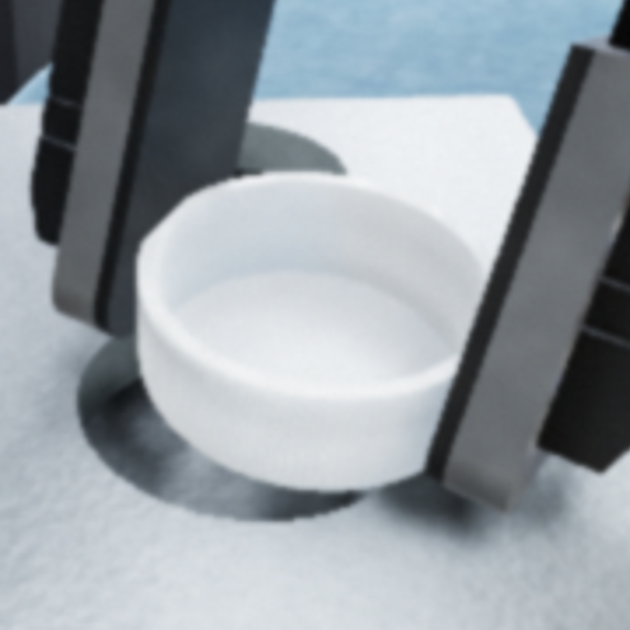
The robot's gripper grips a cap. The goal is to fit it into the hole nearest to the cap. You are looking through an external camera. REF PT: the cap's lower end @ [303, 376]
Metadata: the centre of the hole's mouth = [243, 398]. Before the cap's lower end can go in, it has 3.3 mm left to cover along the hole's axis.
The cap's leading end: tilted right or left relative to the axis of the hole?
Left
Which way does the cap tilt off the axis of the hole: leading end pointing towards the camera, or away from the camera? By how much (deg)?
5° away
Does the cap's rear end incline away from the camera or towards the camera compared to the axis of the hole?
Towards
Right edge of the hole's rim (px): [419, 416]
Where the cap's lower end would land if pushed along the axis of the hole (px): [301, 403]
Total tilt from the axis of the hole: 5°
